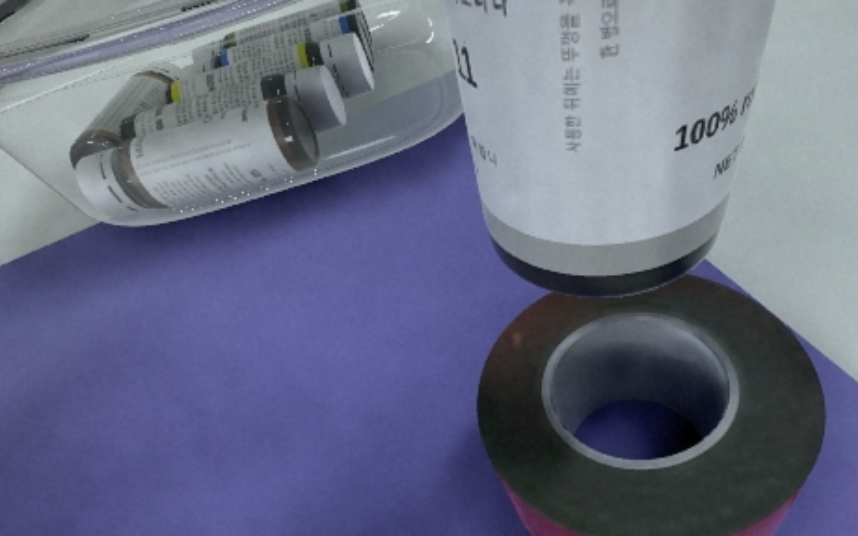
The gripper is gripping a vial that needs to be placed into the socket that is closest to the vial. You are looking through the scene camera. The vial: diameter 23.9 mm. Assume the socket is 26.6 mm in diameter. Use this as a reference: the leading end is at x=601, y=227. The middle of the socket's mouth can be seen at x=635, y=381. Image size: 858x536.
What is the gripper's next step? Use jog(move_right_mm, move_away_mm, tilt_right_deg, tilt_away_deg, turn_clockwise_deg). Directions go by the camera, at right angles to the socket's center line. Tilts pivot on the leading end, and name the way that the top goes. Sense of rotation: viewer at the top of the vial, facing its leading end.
jog(3.9, 2.8, -3, -2, 0)
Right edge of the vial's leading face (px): x=718, y=223
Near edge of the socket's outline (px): x=638, y=459
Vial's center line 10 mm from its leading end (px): x=602, y=135
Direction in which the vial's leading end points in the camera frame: [0.13, 0.62, 0.77]
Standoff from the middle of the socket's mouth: 33 mm
